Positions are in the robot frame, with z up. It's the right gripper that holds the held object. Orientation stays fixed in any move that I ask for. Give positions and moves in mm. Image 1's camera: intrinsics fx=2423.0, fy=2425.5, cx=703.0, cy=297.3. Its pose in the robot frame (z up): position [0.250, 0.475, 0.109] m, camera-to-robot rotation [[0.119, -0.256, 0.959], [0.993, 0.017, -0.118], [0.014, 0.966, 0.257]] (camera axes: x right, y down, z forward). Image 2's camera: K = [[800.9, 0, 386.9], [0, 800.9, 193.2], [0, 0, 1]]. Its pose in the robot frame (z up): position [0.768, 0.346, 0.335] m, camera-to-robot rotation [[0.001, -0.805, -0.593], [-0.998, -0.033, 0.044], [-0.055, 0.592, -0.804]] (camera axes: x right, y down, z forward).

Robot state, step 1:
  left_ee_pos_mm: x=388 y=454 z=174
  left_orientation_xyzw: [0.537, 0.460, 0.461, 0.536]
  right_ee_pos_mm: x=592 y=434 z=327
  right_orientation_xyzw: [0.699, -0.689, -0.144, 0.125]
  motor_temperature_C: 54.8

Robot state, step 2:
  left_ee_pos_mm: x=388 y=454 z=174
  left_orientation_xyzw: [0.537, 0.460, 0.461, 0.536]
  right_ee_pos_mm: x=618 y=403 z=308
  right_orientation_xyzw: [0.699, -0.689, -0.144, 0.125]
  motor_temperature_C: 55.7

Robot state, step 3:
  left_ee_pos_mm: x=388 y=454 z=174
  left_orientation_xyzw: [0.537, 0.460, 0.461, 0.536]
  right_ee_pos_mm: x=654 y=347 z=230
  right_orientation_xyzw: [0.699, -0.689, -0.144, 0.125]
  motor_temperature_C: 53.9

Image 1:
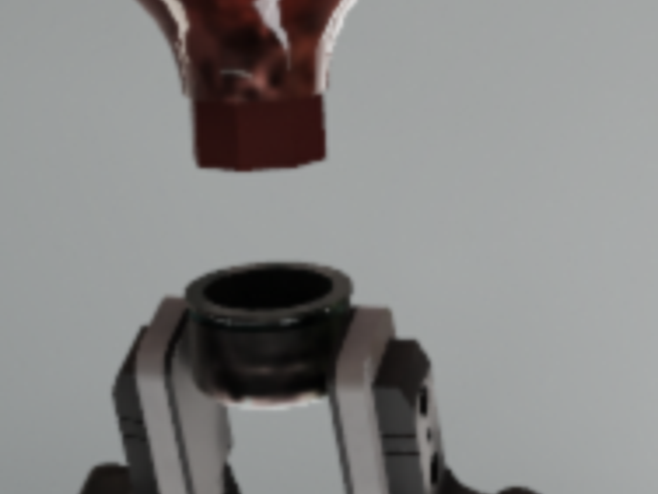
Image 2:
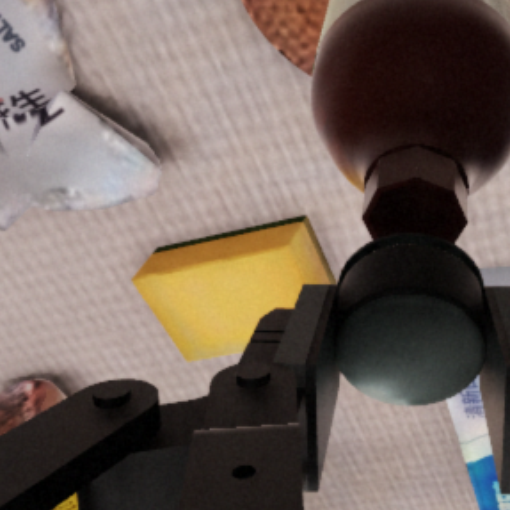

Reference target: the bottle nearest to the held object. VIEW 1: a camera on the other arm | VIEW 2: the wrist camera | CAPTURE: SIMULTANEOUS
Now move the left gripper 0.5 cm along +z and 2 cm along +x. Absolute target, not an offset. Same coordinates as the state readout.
x=408 y=454 z=179

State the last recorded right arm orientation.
[0.699, -0.689, -0.144, 0.125]
